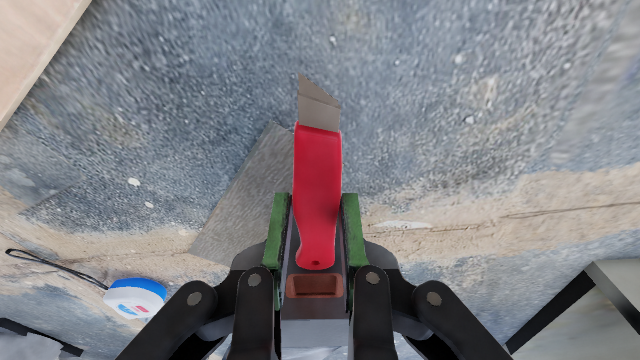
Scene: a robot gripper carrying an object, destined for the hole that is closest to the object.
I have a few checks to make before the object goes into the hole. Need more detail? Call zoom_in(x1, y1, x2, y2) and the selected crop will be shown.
zoom_in(220, 130, 420, 330)
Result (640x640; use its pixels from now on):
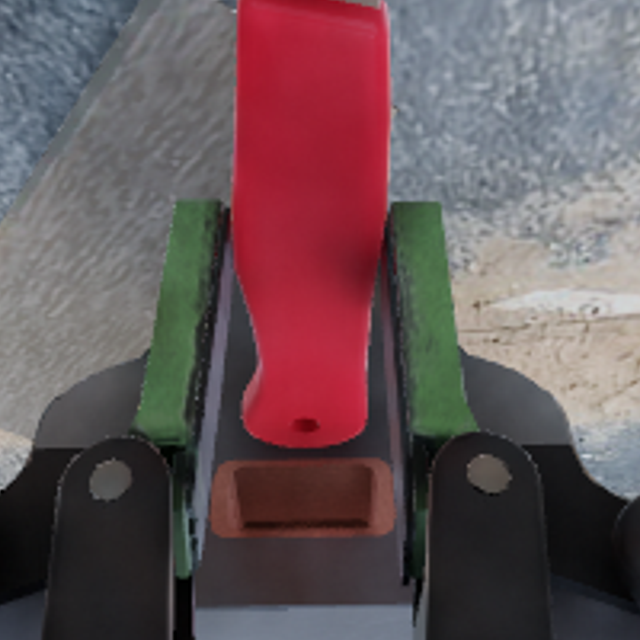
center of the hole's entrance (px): (302, 496)
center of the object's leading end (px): (304, 433)
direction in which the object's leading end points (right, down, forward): [-0.01, 0.65, 0.76]
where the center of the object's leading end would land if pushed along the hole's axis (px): (304, 440)
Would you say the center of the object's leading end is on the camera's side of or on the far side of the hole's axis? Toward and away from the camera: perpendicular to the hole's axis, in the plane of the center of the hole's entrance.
far side
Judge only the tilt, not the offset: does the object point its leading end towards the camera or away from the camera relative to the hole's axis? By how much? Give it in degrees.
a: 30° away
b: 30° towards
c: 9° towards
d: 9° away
d
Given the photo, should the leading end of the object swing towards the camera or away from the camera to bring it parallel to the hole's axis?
towards
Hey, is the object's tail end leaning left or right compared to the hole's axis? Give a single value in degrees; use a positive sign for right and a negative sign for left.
1
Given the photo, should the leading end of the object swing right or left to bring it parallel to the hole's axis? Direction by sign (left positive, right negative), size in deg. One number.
-1
